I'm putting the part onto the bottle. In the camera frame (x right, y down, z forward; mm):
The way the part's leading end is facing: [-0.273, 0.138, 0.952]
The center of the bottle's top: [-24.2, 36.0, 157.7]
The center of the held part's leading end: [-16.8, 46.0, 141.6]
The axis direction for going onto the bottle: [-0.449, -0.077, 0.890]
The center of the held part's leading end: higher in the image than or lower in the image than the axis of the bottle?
lower
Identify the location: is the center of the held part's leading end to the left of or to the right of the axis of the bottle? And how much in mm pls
1.0 mm left
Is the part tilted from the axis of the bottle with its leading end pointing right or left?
right
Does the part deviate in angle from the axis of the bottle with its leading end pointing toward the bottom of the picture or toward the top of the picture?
down
